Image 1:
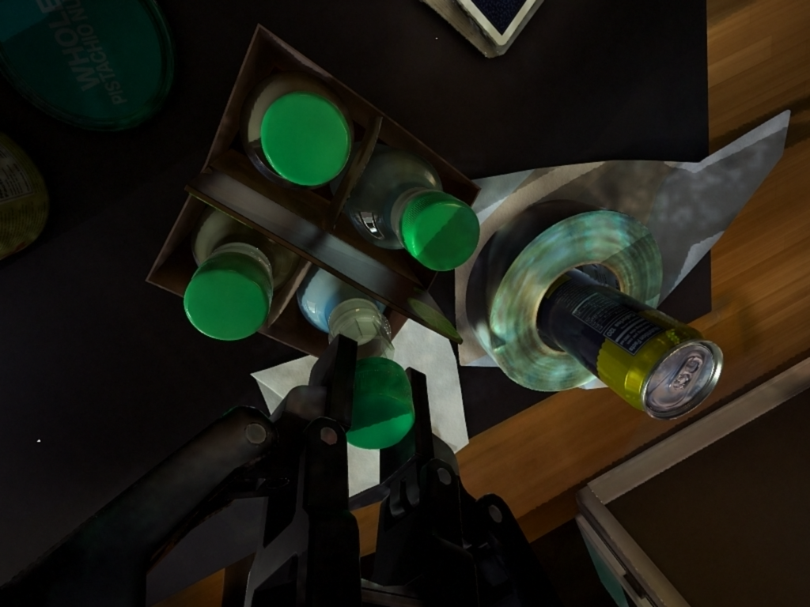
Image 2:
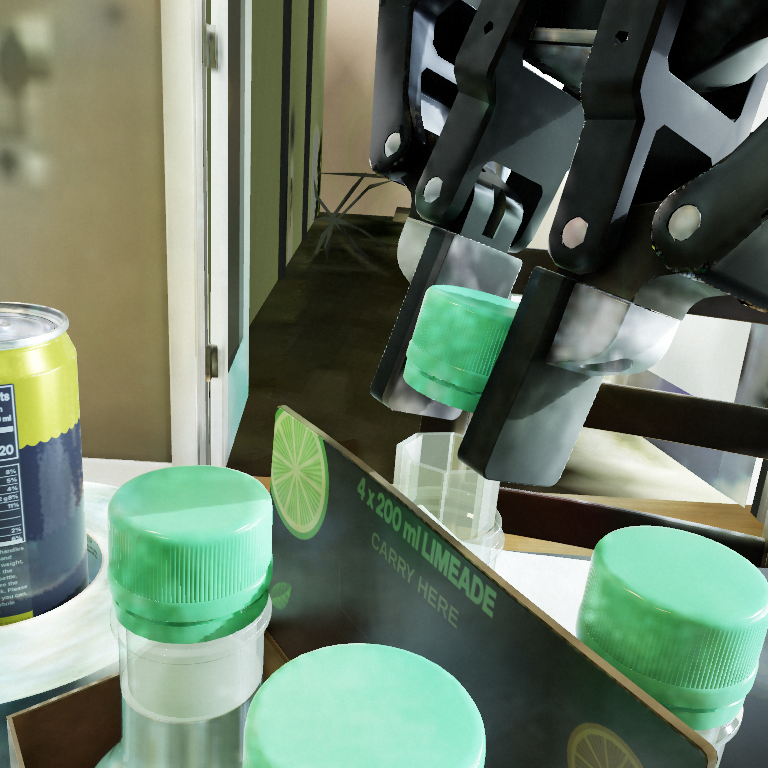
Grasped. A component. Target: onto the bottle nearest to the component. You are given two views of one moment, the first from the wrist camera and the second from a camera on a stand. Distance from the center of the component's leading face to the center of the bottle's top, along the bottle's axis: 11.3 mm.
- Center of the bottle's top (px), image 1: (368, 358)
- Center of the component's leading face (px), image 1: (373, 384)
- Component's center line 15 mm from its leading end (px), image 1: (375, 416)
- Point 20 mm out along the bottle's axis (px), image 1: (379, 389)
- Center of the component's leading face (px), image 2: (464, 392)
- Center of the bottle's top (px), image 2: (449, 451)
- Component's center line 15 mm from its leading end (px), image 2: (486, 319)
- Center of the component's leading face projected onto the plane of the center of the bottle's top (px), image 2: (458, 445)
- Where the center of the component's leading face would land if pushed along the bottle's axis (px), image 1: (367, 367)
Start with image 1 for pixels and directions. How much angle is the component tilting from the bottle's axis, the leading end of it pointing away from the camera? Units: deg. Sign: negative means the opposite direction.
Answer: -4
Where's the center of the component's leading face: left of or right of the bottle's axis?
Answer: Left
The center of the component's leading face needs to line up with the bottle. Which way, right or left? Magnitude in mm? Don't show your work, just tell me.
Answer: Right, 1.6 mm
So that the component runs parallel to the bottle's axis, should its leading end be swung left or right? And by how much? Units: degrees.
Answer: Left, 10°
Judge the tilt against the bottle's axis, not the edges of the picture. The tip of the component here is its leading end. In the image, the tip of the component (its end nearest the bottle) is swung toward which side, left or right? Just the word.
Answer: right
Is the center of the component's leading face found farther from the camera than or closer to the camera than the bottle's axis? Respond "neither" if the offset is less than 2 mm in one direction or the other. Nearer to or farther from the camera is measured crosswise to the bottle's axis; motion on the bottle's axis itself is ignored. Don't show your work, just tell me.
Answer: Farther
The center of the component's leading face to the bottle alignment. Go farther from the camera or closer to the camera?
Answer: Closer
